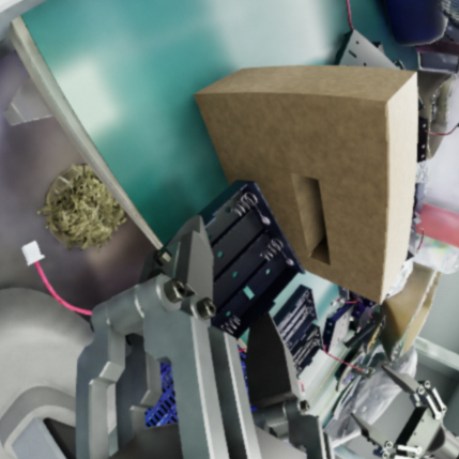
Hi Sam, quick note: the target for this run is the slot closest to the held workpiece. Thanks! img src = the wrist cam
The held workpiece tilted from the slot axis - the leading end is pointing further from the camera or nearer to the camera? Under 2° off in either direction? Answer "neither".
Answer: nearer
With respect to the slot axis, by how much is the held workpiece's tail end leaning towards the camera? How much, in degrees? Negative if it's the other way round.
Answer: -6
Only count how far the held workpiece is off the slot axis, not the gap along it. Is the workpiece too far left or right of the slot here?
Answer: left
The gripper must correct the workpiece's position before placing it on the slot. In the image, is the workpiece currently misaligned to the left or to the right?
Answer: To the left
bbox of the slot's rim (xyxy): [290, 172, 330, 265]
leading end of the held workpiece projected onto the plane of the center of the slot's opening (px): [295, 206]
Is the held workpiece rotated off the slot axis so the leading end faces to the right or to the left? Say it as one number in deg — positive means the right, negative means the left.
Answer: 1
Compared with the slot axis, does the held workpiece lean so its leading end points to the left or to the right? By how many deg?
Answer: right, 1°
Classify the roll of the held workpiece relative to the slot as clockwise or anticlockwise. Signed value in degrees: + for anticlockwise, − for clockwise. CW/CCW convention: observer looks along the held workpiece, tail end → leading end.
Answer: 13
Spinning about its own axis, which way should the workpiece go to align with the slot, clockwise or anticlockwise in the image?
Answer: It should go clockwise.
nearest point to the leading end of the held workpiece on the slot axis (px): [293, 246]
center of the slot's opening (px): [313, 223]
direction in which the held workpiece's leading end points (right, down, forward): [0.67, -0.68, 0.30]
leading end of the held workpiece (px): [274, 228]
